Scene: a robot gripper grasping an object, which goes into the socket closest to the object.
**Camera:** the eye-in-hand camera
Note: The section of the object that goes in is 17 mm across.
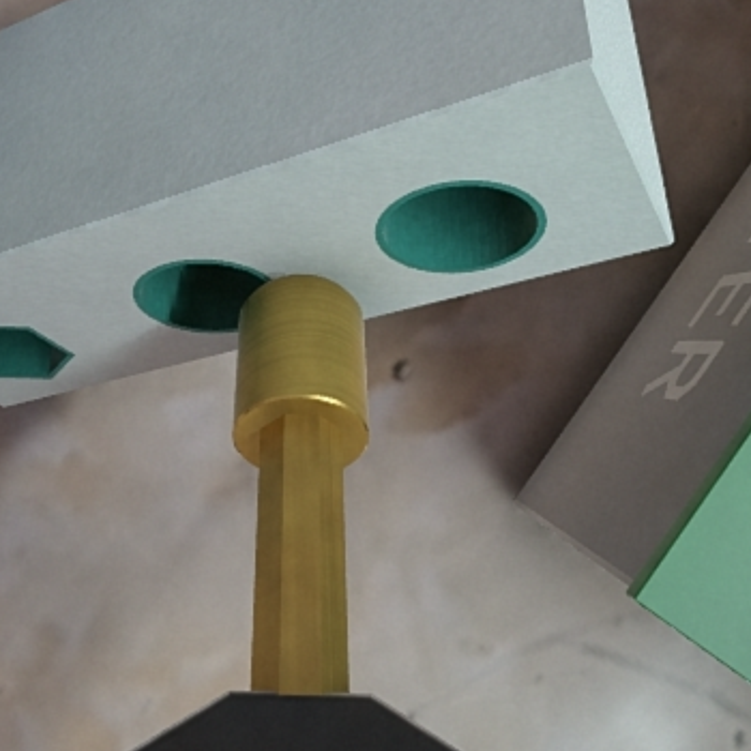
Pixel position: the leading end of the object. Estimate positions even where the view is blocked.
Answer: [301, 311]

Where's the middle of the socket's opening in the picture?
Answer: [208, 298]

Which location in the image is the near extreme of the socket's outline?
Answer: [207, 263]

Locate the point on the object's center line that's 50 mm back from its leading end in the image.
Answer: [299, 654]

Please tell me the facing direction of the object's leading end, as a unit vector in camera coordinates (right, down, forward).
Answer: [0.01, -0.72, 0.70]

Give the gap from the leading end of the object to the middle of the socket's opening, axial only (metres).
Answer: 0.0020 m

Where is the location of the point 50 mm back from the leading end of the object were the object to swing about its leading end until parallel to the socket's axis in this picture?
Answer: [297, 692]

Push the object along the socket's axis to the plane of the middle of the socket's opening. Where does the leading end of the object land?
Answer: [301, 298]

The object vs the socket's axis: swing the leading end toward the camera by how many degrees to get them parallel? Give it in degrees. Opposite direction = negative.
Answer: 15

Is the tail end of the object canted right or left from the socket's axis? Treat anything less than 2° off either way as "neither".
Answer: neither
